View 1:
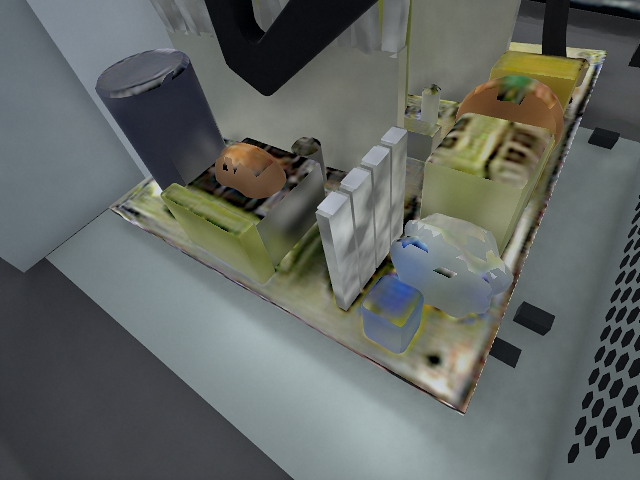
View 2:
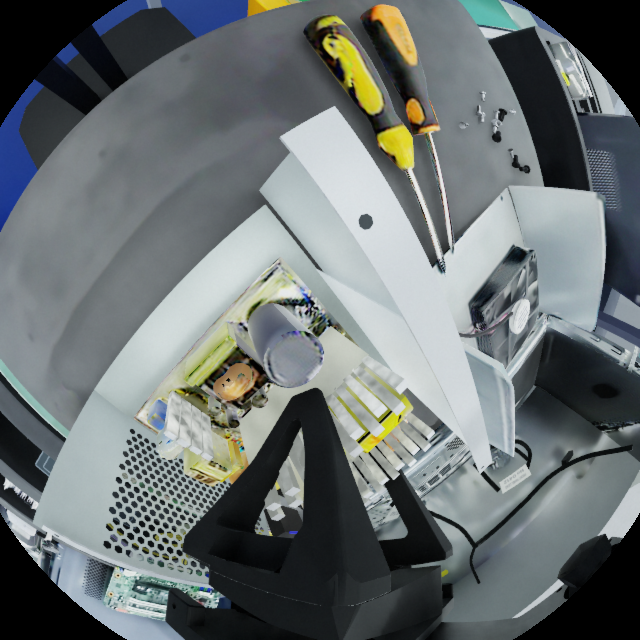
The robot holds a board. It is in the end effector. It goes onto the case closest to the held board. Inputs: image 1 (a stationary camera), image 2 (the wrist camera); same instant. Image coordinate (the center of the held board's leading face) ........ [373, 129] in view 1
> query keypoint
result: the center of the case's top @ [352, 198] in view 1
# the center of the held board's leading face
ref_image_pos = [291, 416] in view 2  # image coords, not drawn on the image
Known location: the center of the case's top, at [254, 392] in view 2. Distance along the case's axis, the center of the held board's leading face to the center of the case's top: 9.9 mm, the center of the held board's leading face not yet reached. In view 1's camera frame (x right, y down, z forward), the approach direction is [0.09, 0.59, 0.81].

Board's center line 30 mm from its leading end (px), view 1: [369, 32]
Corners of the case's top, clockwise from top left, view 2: [265, 203], [399, 379], [258, 488], [93, 389]
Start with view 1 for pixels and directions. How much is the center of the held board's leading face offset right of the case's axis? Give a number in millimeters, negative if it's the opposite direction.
6.2
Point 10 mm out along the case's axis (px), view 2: [256, 403]
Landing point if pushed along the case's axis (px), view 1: [372, 152]
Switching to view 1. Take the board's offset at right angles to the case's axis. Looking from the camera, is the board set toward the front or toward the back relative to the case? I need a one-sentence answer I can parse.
It is set toward the back.
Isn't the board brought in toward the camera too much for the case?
No
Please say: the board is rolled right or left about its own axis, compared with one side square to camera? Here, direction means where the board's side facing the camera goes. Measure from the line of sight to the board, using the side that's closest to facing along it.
Left
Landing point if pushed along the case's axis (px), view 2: [287, 405]
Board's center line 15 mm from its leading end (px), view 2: [300, 433]
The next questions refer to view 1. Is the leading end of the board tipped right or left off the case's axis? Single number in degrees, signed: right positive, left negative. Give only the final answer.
4
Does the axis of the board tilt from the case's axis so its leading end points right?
Yes
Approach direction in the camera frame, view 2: [-0.32, -0.35, 0.88]
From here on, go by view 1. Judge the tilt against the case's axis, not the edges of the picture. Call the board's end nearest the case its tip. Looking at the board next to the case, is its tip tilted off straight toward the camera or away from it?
Its tip is tilted off toward the camera.
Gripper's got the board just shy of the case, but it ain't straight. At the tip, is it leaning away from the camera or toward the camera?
Toward
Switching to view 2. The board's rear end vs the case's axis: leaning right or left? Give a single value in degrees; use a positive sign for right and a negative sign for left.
4
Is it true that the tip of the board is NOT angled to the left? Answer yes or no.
no
